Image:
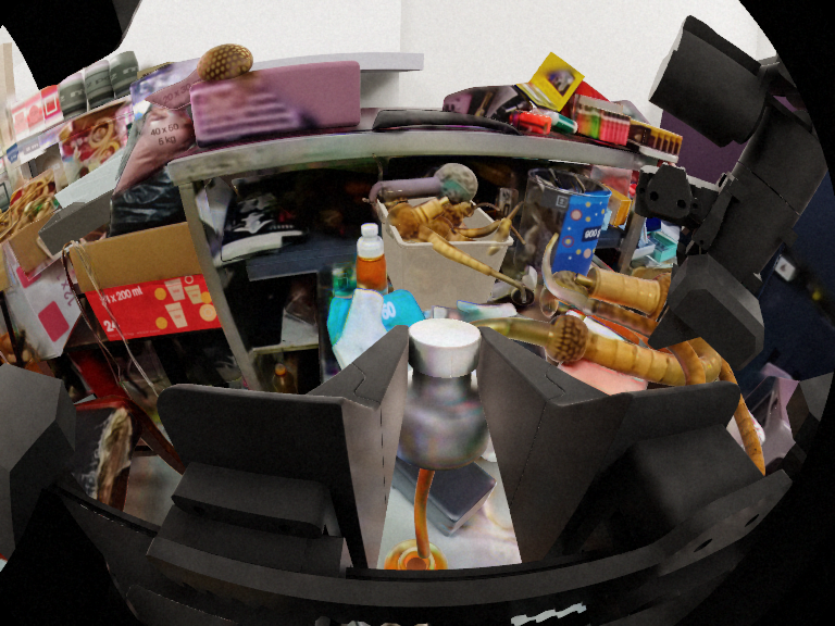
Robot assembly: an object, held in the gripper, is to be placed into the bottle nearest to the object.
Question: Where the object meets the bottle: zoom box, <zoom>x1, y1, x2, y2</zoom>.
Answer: <zoom>380, 490, 490, 600</zoom>
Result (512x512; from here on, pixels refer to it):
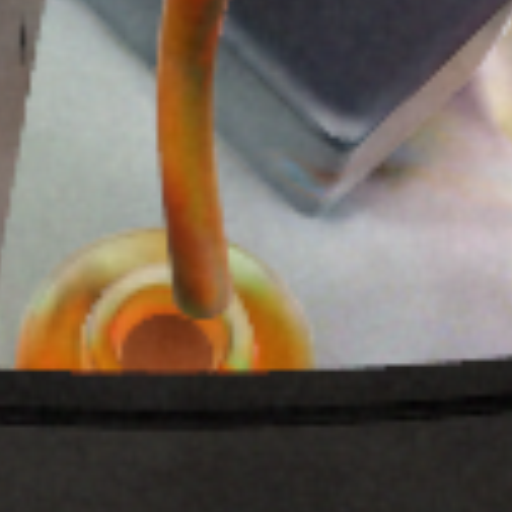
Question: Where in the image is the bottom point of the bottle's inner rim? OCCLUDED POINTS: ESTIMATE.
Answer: [170, 388]
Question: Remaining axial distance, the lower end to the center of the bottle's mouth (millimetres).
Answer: Hard to tell when looking along the axis: about 5 to 28 mm. A side view would settle it.
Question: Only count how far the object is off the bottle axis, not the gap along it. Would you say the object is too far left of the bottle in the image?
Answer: No
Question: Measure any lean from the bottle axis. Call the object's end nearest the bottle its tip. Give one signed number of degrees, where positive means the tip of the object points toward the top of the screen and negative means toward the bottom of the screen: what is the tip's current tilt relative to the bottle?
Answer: -17
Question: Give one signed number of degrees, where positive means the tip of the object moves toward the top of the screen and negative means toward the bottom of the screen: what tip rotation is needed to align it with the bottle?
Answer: 17
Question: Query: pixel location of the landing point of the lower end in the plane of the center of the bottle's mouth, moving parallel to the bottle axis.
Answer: [193, 336]
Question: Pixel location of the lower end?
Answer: [202, 299]
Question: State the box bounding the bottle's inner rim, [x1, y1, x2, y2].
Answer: [112, 282, 228, 387]
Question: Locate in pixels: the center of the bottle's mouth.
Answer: [170, 334]
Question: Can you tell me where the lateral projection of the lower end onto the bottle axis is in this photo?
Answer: [176, 296]
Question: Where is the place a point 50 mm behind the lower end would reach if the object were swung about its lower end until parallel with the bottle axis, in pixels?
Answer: [228, 181]
